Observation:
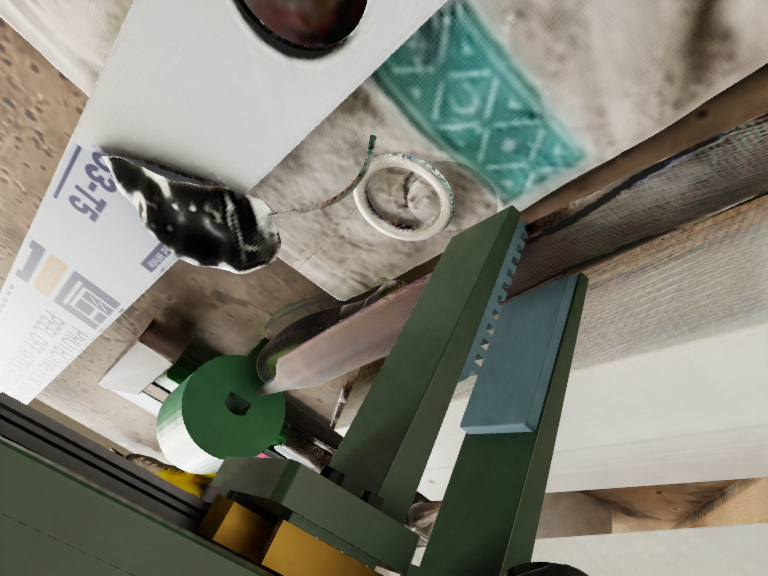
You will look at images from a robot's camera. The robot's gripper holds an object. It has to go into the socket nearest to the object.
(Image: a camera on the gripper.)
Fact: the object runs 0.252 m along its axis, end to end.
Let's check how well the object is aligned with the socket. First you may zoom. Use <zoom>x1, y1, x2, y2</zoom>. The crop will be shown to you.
<zoom>220, 330, 320, 430</zoom>
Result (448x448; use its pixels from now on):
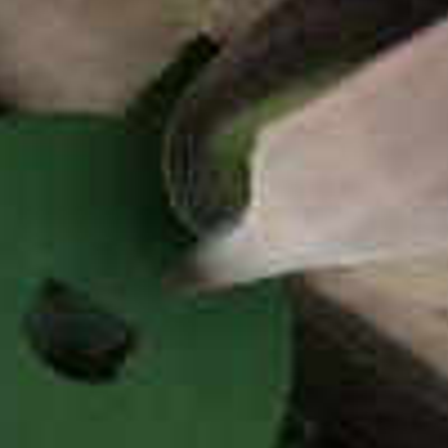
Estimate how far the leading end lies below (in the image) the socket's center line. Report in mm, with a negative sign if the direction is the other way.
-2.6
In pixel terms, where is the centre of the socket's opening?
[75, 337]
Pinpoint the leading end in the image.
[167, 285]
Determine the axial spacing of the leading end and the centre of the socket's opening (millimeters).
18.3
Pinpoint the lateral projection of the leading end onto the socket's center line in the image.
[133, 301]
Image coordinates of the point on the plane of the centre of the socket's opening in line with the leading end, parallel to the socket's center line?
[108, 322]
